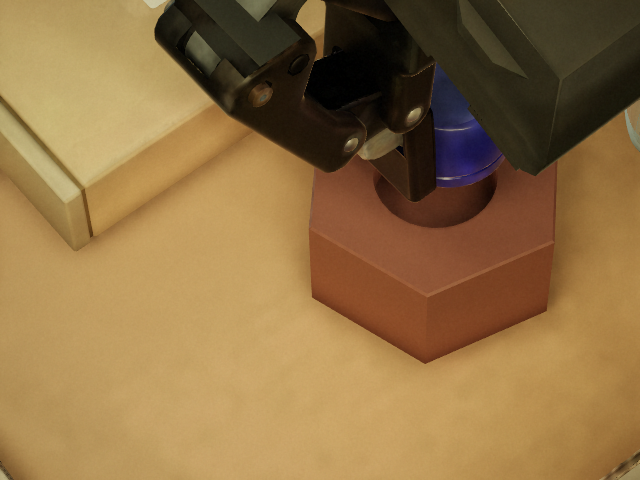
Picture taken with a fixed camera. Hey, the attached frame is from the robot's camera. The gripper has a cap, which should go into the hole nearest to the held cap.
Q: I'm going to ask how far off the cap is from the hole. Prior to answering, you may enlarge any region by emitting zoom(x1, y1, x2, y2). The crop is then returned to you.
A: zoom(280, 70, 570, 360)
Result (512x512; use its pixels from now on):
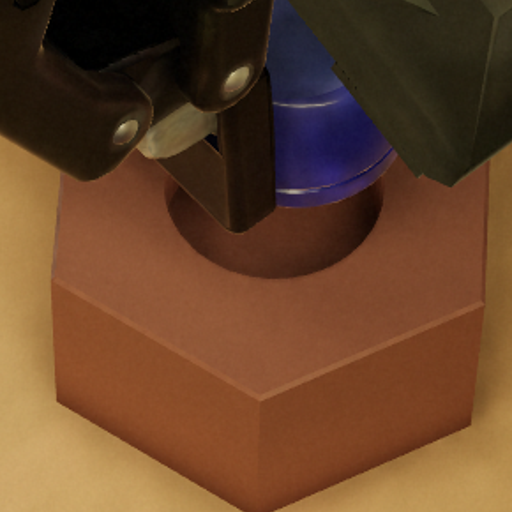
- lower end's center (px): (301, 126)
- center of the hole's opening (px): (274, 184)
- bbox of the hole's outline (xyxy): [164, 92, 384, 278]
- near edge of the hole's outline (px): (270, 279)
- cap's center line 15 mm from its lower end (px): (295, 58)
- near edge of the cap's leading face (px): (297, 211)
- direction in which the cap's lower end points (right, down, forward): [0.09, 0.58, 0.81]
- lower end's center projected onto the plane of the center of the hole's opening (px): (297, 212)

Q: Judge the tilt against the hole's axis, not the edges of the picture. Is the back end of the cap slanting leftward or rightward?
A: It slants leftward.

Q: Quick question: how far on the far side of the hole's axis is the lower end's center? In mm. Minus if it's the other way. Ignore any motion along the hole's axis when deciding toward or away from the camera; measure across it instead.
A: -4.7

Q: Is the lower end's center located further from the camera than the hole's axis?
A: no

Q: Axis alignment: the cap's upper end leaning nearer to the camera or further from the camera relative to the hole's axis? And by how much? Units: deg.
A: 5° further

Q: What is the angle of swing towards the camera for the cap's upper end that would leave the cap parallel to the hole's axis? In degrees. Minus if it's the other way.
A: 5
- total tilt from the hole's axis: 6°
